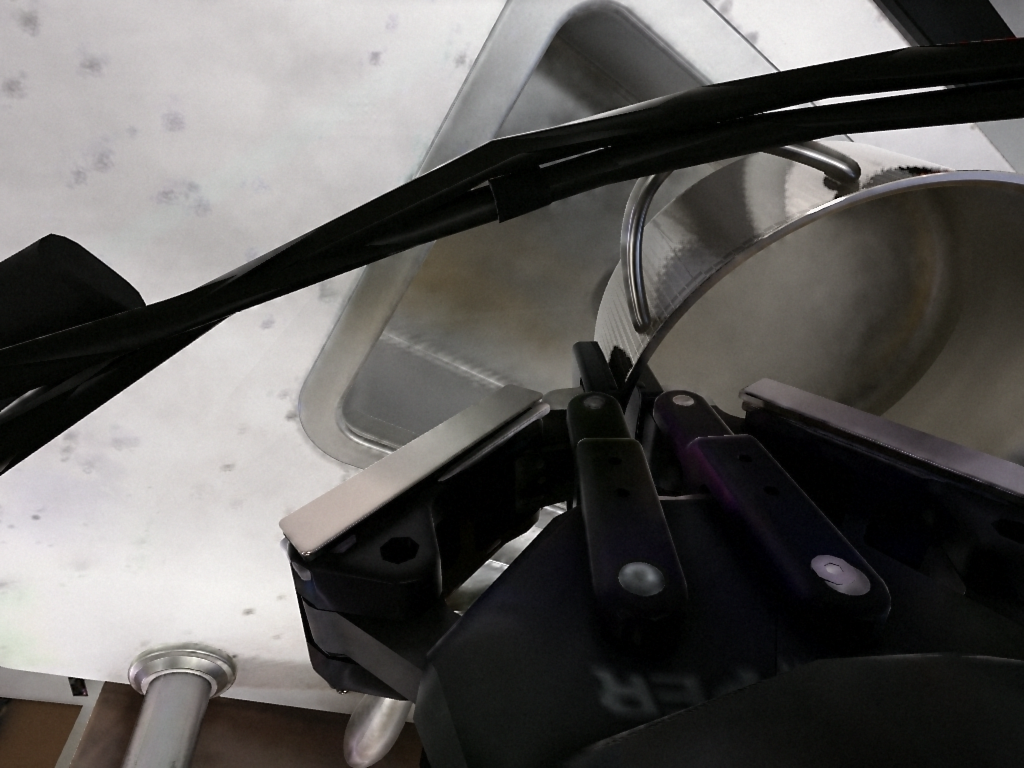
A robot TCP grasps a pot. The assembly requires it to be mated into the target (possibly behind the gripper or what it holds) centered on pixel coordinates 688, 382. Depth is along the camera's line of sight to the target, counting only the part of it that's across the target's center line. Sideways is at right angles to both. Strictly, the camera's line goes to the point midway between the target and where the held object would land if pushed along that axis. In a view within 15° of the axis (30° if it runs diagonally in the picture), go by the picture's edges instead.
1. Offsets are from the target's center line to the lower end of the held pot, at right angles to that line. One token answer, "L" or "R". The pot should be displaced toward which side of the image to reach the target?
L
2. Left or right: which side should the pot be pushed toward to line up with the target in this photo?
left
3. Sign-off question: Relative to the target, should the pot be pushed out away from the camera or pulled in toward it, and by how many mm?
Out away from the camera, 13.4 mm
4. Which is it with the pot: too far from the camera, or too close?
Too close to the camera, 13.4 mm.
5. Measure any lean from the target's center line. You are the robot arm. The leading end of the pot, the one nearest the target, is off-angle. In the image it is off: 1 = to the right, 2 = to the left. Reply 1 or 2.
1
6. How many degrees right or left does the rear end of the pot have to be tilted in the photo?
5° right.
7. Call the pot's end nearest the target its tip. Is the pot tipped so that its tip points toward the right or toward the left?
Its tip points toward the right.
